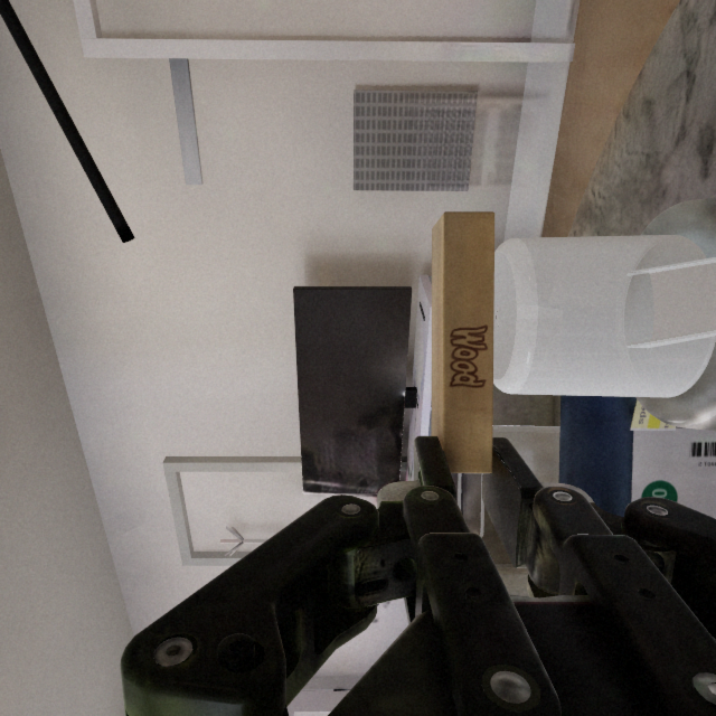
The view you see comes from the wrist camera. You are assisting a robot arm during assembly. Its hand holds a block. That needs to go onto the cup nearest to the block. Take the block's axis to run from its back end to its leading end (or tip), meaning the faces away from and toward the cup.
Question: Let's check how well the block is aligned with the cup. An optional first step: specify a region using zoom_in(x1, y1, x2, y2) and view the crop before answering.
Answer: zoom_in(290, 100, 670, 480)
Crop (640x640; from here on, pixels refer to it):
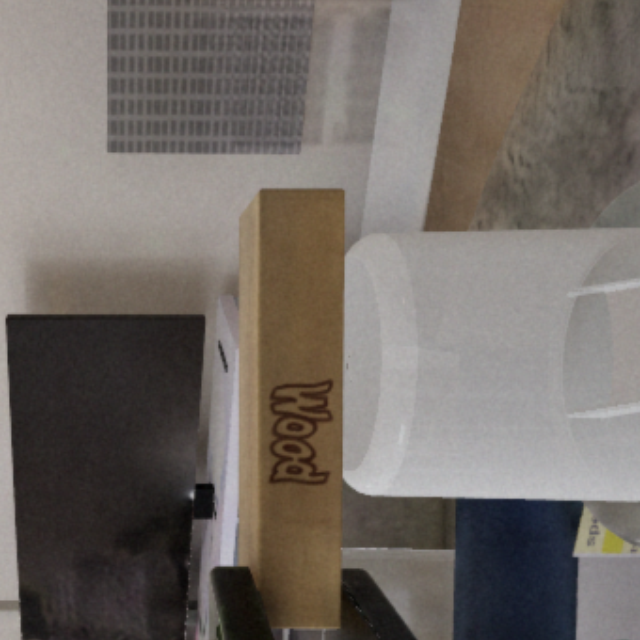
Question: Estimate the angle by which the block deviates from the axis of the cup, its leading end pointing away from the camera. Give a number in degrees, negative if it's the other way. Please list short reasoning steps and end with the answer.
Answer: If it were straight, the block would be seen about 76° from end-on
It's seen about 77° from end-on
Its back end leans 77 - 76 = 1° further from the camera, so its leading end points nearer to the camera
Answer: -1
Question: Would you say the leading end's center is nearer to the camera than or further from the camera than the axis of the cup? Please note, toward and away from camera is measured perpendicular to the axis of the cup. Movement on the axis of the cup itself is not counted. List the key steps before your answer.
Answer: Leading end at (326, 409), cup at (348, 365)
Gap along the axis ≈ 1.4 mm
Pushed straight on, it lands at (334, 409)
Its miss has a component of 13.8 px further from the camera
Scale that way ≈ 1.51 px/mm
Offset = 13.8 / 1.51 = 9.1 mm
Answer: further
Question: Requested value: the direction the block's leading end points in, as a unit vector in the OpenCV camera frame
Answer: [1.00, -0.01, 0.00]
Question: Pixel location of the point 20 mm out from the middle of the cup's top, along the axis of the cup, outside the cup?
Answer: (232, 364)
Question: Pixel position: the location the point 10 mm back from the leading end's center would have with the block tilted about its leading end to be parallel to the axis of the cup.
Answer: (271, 409)
